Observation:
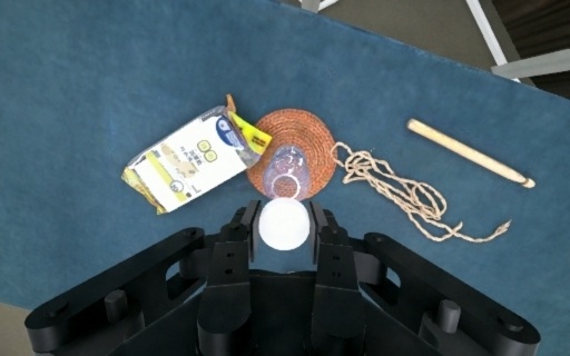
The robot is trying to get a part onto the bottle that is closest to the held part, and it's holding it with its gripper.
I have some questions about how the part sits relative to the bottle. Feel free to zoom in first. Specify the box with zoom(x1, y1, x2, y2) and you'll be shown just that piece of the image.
zoom(200, 130, 350, 280)
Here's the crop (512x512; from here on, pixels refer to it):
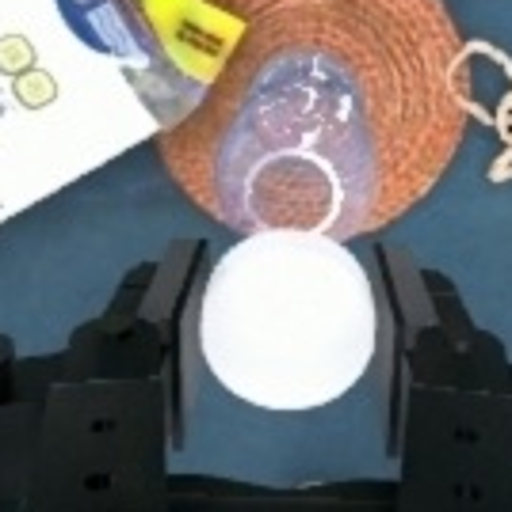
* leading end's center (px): (288, 307)
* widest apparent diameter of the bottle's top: 101 px
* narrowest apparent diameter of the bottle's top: 94 px
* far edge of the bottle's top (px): (287, 242)
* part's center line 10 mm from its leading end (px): (287, 331)
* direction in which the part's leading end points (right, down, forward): [0.01, -0.26, 0.97]
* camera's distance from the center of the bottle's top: 25.6 cm

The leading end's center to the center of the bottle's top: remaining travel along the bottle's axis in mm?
Hard to tell from this far: about 82 to 109 mm. A closer look would settle it.
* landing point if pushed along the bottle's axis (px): (302, 165)
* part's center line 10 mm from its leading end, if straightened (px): (286, 332)

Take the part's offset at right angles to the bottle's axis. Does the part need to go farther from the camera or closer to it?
Farther from the camera, by 10 mm.

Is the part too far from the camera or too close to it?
Too close to the camera, by 10 mm.

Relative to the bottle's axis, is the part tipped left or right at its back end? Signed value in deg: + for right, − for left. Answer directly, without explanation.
2

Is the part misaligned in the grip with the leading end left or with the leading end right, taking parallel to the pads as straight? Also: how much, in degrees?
0°
